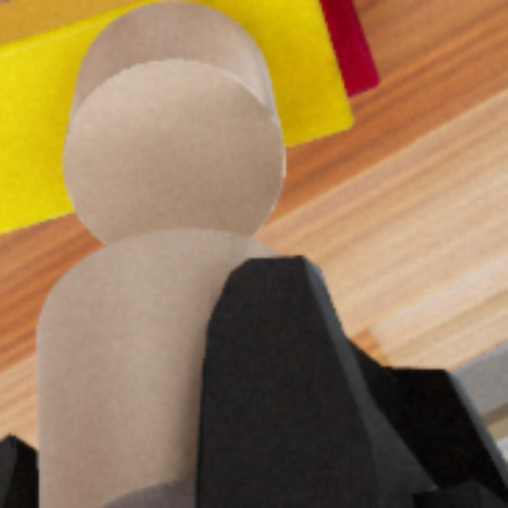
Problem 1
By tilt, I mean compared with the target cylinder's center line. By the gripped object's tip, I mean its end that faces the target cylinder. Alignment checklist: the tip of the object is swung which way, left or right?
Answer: left

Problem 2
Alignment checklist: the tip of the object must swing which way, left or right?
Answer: right

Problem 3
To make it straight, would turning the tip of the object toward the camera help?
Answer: No

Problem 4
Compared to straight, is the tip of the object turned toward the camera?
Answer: Yes

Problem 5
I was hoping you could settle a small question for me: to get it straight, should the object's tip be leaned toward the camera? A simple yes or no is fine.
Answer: No

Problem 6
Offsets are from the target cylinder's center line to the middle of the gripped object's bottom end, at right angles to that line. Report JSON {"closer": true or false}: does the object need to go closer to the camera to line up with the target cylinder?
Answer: {"closer": true}

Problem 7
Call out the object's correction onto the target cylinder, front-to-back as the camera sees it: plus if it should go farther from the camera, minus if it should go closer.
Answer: -3.1 mm
